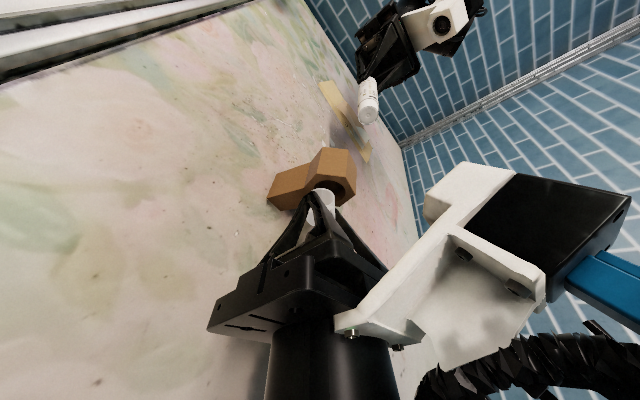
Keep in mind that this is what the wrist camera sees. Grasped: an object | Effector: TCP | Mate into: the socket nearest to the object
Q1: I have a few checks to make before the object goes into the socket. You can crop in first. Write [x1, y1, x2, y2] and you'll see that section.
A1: [260, 120, 360, 220]
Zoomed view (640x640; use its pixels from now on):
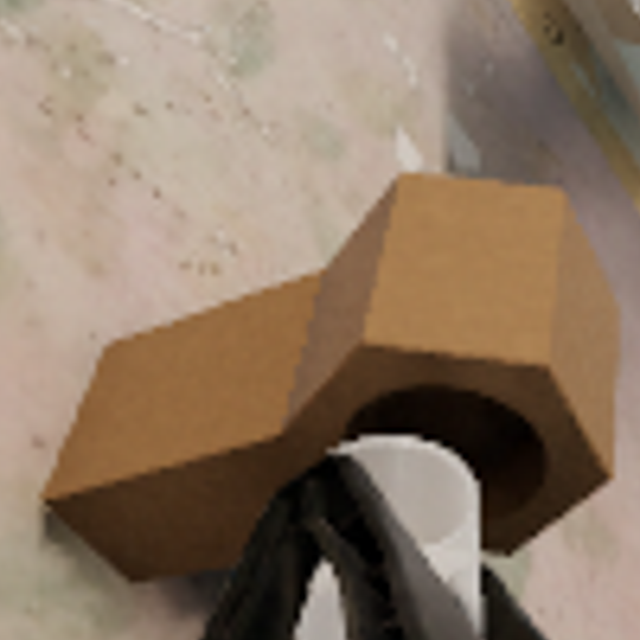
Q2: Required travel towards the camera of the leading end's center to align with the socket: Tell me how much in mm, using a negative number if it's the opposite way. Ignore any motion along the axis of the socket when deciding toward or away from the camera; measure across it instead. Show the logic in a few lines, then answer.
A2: Leading end at (391, 499), socket at (443, 459)
Gap along the axis ≈ 7.4 mm
Pushed straight in, it lands at (398, 461)
Its miss has a component of 9.6 px farther from the camera
Scale that way ≈ 4.34 px/mm
Offset = 9.6 / 4.34 = 2.2 mm
Answer: 2.2
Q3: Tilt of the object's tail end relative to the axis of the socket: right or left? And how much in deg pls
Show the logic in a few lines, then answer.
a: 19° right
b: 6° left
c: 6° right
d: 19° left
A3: Leading end at (391, 499)
10 mm back along its center line: (389, 549)
If it were straight, that would be at (381, 552)
The difference has a component of 8.0 px right
At about 7.03 px/mm, that's 8.0 / 7.03 = 1.1 mm
Its tail end leans asin(1.1 / 10) = 6° that way, so its leading end points left
Answer: c
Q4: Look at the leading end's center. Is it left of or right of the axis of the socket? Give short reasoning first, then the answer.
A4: Leading end at (391, 499), socket at (443, 459)
Gap along the axis ≈ 7.4 mm
Pushed straight in, it lands at (398, 461)
Its miss has a component of 44.0 px left
Scale that way ≈ 6.63 px/mm
Offset = 44.0 / 6.63 = 6.6 mm
Answer: left
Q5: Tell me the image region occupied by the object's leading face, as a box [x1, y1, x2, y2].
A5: [304, 435, 477, 556]
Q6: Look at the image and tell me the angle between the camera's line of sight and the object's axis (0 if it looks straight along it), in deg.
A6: 45°
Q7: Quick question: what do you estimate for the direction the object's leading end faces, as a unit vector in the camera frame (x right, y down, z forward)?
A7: [0.02, -0.72, 0.70]
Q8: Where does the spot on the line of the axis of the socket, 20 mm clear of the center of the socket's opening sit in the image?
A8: (426, 566)
